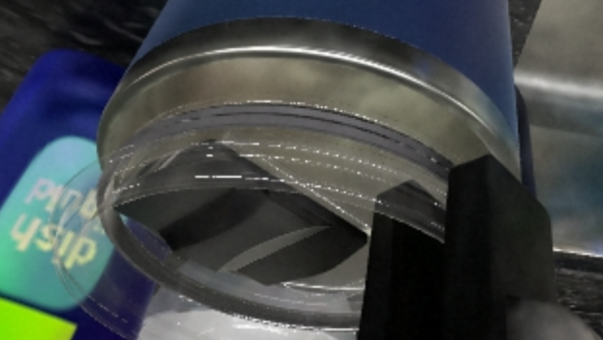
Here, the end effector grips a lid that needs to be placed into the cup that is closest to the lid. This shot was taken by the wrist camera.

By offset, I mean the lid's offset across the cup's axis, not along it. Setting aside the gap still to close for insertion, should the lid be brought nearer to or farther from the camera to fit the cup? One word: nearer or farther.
nearer
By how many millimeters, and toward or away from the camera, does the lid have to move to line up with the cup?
3.6 mm toward the camera.
